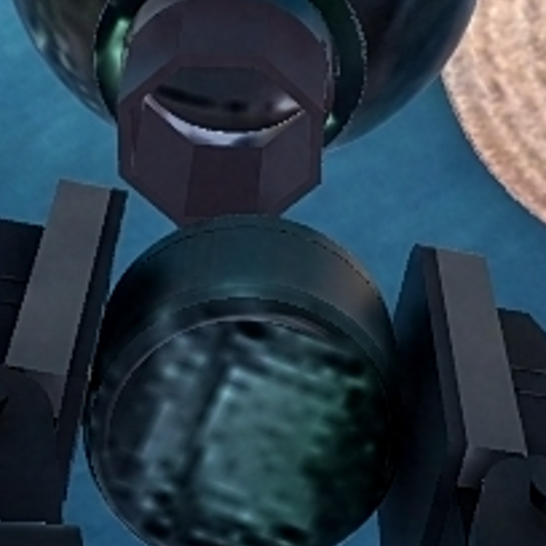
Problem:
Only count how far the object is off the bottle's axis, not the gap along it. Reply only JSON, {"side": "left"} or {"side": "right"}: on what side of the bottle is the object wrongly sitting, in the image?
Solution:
{"side": "right"}
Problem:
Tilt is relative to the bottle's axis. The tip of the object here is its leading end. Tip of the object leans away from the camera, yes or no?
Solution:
Yes
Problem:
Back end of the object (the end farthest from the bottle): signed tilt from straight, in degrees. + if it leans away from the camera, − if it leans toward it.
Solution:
-13°
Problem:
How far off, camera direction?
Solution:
6 mm too far from the camera.
